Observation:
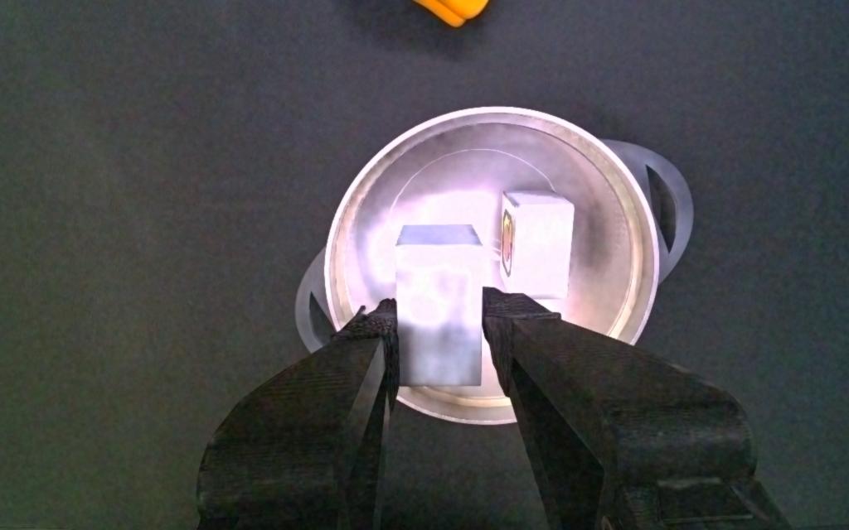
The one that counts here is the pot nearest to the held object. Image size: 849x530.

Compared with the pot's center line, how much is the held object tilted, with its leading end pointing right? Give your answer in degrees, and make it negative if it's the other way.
-0.9
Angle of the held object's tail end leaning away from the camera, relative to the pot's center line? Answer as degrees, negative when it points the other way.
-4.2
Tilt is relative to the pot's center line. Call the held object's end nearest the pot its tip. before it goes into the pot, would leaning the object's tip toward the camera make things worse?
no
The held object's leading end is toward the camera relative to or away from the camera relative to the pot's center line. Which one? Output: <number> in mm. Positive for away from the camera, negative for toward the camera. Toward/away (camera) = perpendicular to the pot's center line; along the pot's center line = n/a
-7
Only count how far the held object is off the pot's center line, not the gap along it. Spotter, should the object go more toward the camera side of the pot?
No
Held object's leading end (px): (437, 282)
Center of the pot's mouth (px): (490, 281)
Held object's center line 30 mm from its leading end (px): (439, 311)
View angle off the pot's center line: 20.7°
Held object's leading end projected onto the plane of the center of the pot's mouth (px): (437, 271)
